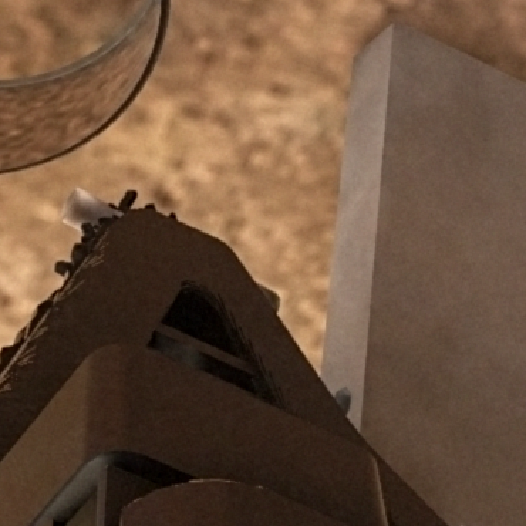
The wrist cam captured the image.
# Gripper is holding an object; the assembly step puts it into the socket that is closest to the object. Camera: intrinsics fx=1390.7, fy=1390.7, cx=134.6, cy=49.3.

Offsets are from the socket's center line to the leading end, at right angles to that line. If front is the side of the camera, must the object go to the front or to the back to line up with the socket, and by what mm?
To the back, 2.3 mm.
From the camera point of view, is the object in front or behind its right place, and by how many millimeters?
In front, 2.3 mm
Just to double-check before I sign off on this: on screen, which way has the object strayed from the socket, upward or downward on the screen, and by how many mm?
Upward, 8.0 mm
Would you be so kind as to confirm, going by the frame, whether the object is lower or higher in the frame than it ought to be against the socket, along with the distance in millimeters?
Higher, 8.0 mm
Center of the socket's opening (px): (339, 406)
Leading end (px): (272, 310)
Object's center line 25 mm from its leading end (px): (102, 221)
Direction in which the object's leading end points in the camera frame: [0.85, 0.48, 0.23]
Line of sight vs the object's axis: 67 deg
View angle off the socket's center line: 62 deg
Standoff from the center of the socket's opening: 14.6 mm
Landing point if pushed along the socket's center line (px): (369, 350)
